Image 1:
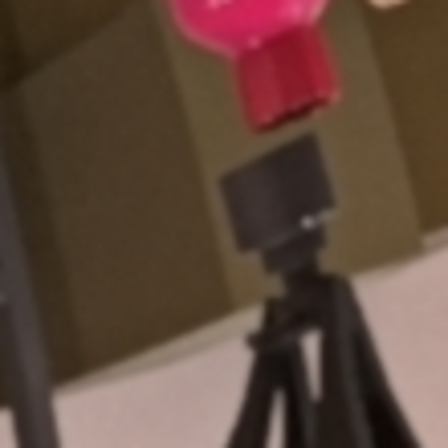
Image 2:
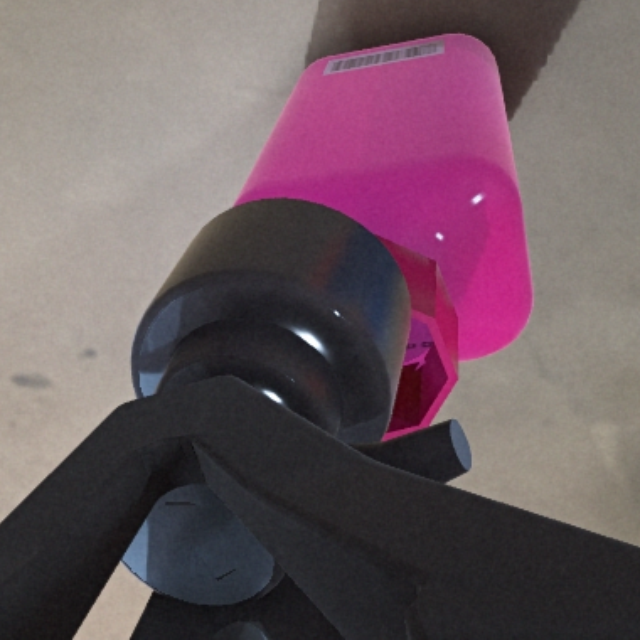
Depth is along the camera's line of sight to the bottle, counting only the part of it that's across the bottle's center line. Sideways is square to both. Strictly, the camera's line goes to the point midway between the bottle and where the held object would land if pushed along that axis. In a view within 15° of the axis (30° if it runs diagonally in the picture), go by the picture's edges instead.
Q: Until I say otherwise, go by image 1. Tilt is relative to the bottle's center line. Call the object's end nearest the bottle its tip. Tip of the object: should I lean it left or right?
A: Right.

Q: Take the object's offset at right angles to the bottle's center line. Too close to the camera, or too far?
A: Too far.

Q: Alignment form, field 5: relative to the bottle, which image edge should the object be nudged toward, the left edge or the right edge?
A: Right edge
